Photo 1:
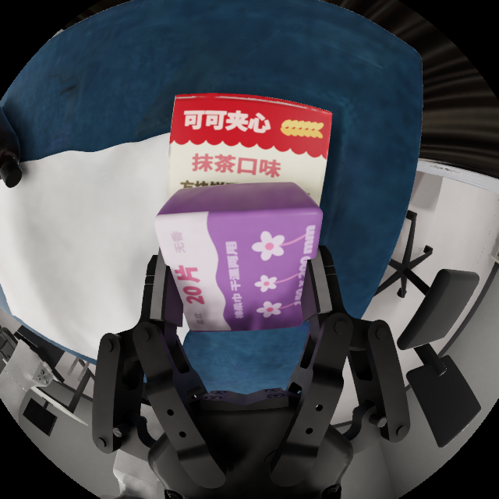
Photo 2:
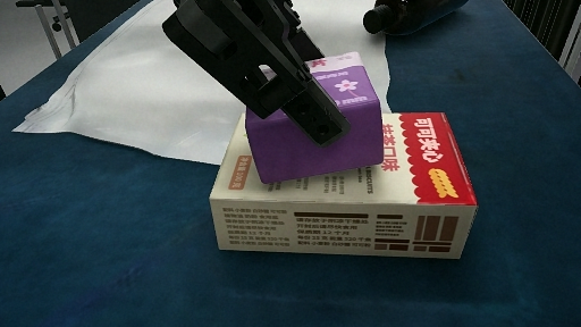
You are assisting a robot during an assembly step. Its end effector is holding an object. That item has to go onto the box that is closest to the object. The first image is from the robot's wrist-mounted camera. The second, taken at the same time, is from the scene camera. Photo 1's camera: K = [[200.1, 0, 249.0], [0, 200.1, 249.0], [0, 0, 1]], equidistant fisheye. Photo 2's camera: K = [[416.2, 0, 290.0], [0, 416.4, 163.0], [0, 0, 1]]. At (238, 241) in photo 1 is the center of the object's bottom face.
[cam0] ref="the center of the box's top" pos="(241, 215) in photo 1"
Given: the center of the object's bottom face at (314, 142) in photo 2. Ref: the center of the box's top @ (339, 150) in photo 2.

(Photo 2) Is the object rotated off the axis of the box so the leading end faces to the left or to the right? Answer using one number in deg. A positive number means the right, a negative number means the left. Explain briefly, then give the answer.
Leading end at (314, 142)
10 mm back along its center line: (312, 129)
If it were straight, that would be at (314, 129)
The difference has a component of 2.0 px to the left
At about 1.59 px/mm, that's 2.0 / 1.59 = 1.3 mm
Its rear end leans asin(1.3 / 10) = 7° that way, so its leading end points to the right
Answer: 7
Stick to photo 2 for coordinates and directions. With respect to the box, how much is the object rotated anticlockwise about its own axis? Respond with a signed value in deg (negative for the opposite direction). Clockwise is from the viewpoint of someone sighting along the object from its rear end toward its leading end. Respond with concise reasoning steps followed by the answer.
Across its leading end, its midline runs from (258, 152) to (372, 131)
Matched to the box, that would run from (258, 147) to (373, 137)
So it's rolled about 9° anticlockwise
Answer: 9
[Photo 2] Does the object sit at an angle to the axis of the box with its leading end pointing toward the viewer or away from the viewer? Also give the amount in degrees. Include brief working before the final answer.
If it were straight, the object would be seen about 56° from end-on
It's seen about 55° from end-on
Its rear end leans 56 - 55 = 1° toward the viewer, so its leading end points away from the viewer
Answer: 1° away
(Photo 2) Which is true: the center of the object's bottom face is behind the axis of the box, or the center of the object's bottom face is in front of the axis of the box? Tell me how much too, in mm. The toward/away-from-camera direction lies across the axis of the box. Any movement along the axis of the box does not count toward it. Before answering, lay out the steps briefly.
Photo 2: leading end at (314, 142), box at (339, 150)
Photo 1: leading end at (238, 241), box at (241, 215)
Let g be the gap along the axis, d the offset away from photo 2's camera, and s the offset to the right in photo 2
s ≈ -15.6 mm
In photo 2 it looks 5.2 mm out along the axis: 0.81 g + 0.58 d + 0.02 s = 5.2
In photo 1 it looks -0.8 mm across the axis (right is positive): -1.0 d - 0.01 s = -0.8
Solving: g = 6.1 mm, d = 1.0 mm
Answer: 1.0 mm behind
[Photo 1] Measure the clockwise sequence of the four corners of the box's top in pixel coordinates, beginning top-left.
(173, 94), (335, 112), (293, 310), (173, 300)
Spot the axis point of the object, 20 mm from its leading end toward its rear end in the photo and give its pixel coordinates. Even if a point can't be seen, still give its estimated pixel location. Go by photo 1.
(238, 260)
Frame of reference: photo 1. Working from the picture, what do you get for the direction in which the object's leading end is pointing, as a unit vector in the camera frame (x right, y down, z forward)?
[-0.03, -0.54, 0.84]
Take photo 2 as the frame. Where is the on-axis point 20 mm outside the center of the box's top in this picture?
(339, 124)
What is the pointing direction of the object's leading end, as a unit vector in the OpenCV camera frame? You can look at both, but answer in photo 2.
[0.19, 0.77, 0.61]
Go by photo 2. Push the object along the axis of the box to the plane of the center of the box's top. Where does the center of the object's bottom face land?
(314, 150)
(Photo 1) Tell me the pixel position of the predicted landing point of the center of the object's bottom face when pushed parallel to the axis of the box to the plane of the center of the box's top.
(239, 238)
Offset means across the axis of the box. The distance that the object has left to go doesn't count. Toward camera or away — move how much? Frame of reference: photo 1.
15.6 mm toward the camera.
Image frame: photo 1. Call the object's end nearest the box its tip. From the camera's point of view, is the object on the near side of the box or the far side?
The far side.
